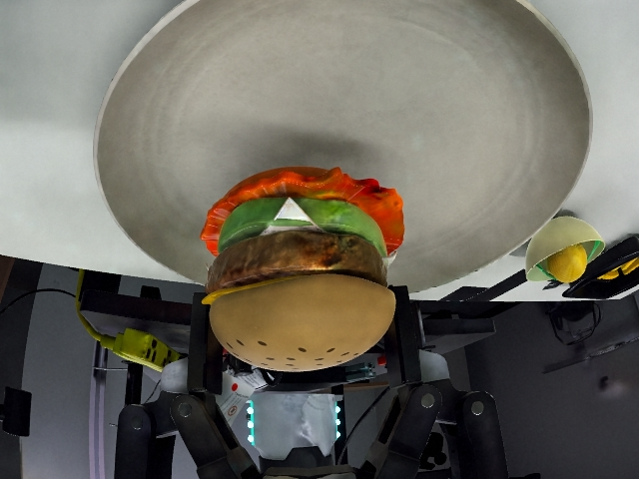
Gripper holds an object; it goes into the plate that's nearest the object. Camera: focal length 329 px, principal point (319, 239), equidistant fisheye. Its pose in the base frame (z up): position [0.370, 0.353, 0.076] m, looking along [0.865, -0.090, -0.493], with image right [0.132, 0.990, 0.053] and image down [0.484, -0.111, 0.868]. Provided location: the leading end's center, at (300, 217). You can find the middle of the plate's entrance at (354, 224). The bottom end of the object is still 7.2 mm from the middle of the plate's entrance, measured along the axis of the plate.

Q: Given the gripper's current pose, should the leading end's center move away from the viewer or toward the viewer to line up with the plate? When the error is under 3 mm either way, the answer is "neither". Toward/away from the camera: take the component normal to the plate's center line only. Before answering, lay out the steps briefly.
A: Leading end at (300, 217), plate at (354, 224)
Gap along the axis ≈ 7.2 mm
Pushed straight in, it lands at (300, 203)
Its miss has a component of 25.3 px toward the viewer
Scale that way ≈ 1.18 px/mm
Offset = 25.3 / 1.18 = 21.4 mm
So: away

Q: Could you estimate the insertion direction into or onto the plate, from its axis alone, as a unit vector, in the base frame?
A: [0.00, 0.00, -1.00]

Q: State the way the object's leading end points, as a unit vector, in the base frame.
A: [0.02, 0.00, -1.00]

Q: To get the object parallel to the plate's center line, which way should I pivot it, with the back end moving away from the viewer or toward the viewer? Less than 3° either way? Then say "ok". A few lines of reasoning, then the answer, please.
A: If it were straight, the object would be seen about 56° from end-on
It's seen about 55° from end-on
Its back end leans 56 - 55 = 1° toward the viewer, so its leading end points away from the viewer
So: ok

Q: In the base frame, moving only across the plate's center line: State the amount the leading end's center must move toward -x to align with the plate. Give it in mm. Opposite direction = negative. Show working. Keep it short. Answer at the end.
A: Move to the right ≈ 24.8 mm, along [0.06, 1.00, 0.00]
Move away from the viewer ≈ 21.5 mm, along [1.00, -0.06, 0.00]
x: 24.8 × 0.06 + 21.5 × 1.0 = 23.0 mm
So: -23.0

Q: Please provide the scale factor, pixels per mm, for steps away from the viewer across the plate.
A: 1.1

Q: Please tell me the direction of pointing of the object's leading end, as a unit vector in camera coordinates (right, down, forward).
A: [-0.05, -0.86, 0.51]

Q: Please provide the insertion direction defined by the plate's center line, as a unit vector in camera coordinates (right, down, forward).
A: [-0.05, -0.87, 0.49]
